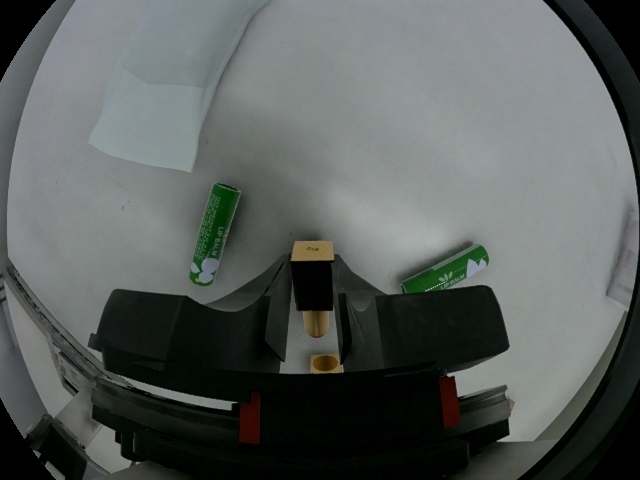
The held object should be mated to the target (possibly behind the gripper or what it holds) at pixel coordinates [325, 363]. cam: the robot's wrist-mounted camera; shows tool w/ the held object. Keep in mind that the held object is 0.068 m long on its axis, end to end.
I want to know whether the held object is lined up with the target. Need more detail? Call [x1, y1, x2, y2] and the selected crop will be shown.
[220, 200, 410, 390]
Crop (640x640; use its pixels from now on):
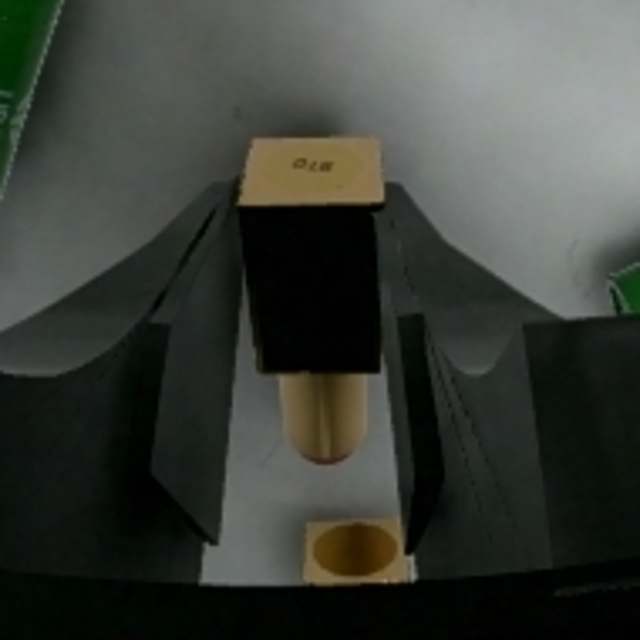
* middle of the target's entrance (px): (354, 549)
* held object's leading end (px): (326, 445)
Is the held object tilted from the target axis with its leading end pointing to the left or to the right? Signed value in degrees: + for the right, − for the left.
-1
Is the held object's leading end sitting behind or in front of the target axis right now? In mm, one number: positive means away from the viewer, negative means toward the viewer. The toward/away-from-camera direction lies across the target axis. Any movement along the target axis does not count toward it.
+3
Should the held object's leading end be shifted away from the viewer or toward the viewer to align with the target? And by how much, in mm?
3 mm toward
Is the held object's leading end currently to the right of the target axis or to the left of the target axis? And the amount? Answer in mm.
5 mm left
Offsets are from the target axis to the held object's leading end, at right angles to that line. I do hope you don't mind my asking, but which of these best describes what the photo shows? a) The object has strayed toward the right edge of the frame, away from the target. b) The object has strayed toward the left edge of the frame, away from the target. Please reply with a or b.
b
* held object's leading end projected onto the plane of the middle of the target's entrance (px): (332, 541)
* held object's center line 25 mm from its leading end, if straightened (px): (319, 342)
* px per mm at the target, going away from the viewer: 2.8
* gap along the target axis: 27 mm
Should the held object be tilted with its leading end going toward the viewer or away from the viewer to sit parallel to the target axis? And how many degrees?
15° toward
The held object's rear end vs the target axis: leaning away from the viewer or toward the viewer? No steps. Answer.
toward
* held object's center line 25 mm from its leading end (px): (321, 360)
